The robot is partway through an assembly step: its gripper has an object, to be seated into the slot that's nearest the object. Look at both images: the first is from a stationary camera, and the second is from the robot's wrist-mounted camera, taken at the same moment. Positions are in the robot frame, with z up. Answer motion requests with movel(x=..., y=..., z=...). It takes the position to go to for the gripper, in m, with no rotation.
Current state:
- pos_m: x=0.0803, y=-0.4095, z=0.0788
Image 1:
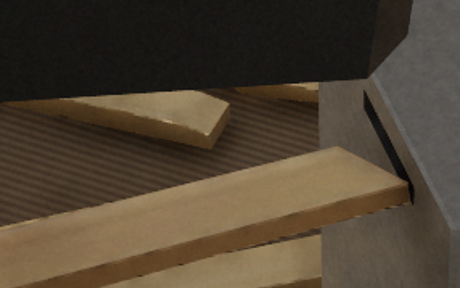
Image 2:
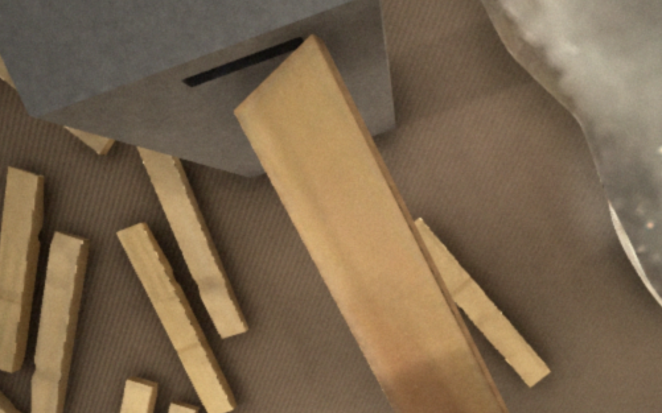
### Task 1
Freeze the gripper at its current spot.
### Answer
movel(x=0.0803, y=-0.4095, z=0.0788)
